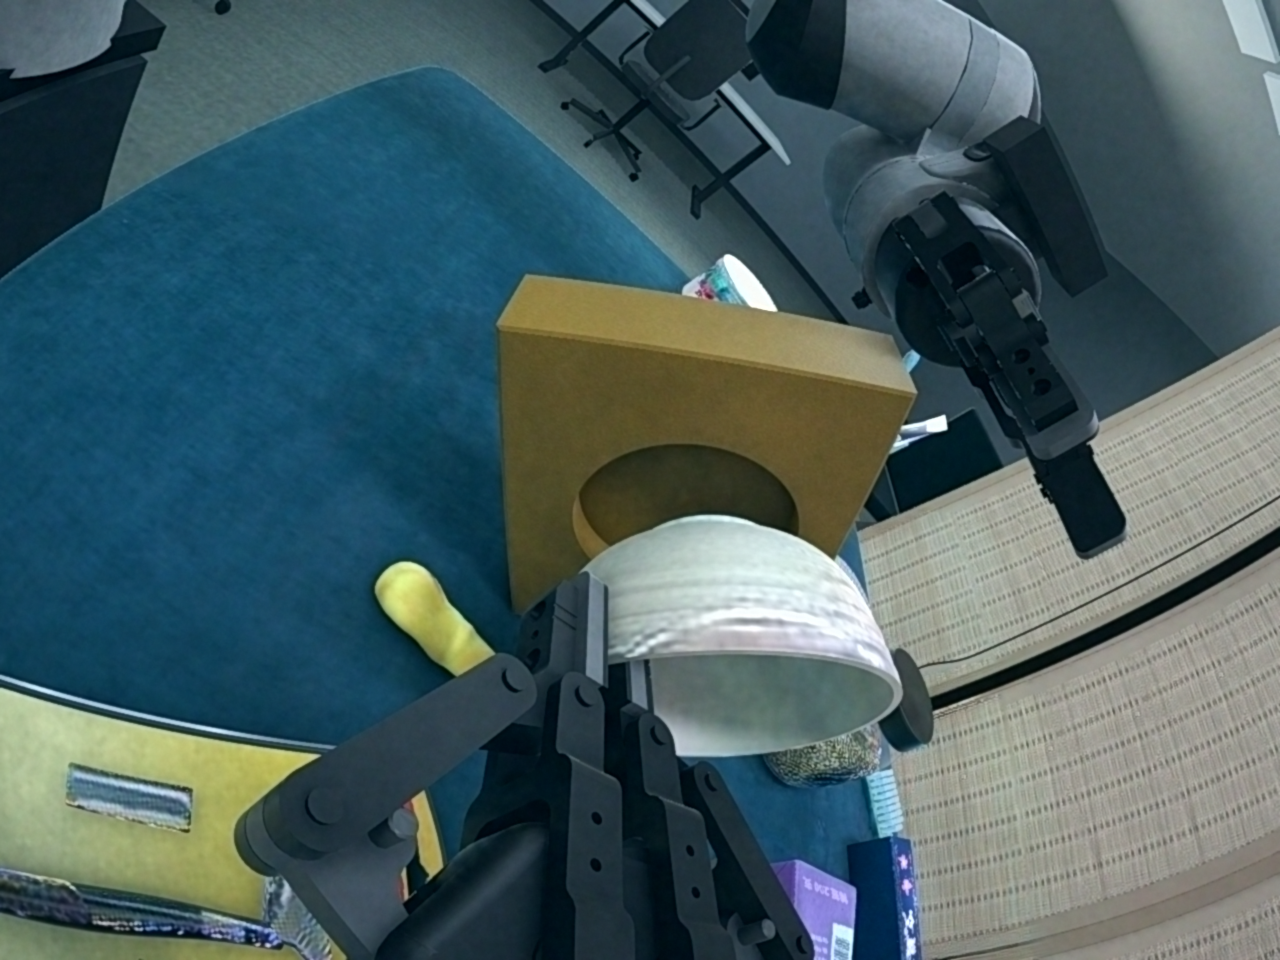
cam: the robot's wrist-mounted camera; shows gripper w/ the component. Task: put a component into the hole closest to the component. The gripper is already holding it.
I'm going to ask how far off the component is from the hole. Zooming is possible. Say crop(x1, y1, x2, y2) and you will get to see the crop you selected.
crop(380, 340, 910, 870)
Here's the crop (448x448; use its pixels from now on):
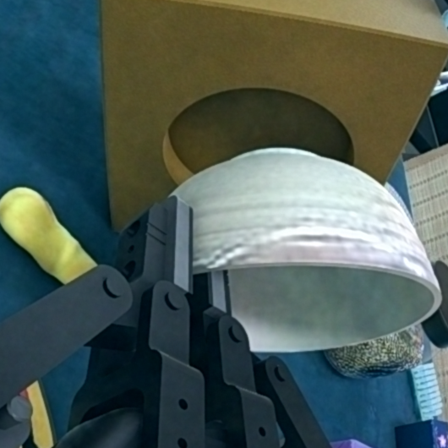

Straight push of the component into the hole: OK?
Not yet. Swing the component's back end 3 deg left and 9 deg towards the camera, pivoting on its leading end. Move the component 8.2 mm left and 1.5 mm away from the camera. Then guide it straight in.

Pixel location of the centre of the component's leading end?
[276, 181]

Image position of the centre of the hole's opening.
[258, 161]

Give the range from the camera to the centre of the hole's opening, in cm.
22.9 cm

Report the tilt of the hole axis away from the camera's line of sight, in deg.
48

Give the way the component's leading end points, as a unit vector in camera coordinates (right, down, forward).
[0.04, -0.79, 0.61]

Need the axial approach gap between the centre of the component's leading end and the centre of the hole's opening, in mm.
12.2

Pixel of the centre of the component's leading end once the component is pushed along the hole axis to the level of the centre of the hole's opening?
[276, 160]

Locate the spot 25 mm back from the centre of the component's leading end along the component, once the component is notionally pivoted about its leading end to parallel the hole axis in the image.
[274, 230]
